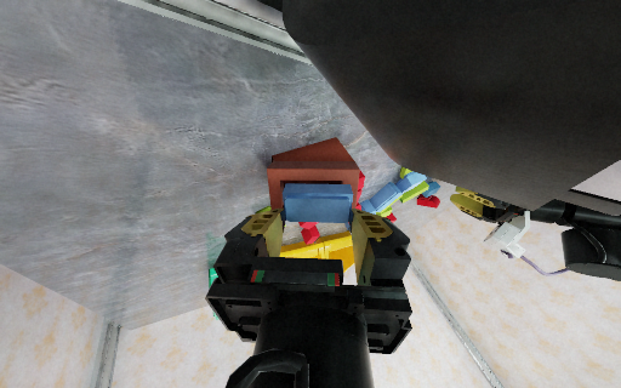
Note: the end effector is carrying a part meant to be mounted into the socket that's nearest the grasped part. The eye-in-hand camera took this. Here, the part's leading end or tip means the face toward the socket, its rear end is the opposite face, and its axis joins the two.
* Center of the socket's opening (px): x=311, y=194
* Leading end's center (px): x=317, y=197
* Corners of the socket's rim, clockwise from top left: x=279, y=180, x=343, y=180, x=341, y=209, x=282, y=207
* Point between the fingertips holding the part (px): x=317, y=207
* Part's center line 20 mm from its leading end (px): x=317, y=208
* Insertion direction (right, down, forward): [0.05, -0.42, 0.91]
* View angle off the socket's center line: 25.1°
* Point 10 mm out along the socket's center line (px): x=310, y=199
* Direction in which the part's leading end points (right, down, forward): [0.06, -0.50, 0.87]
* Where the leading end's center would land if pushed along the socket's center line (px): x=317, y=195

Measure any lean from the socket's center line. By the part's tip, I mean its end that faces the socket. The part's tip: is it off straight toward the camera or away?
Toward, by 5.2°.

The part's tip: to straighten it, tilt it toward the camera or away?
Away, by 5.2°.

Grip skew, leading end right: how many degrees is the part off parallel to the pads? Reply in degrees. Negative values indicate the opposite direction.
-0.1
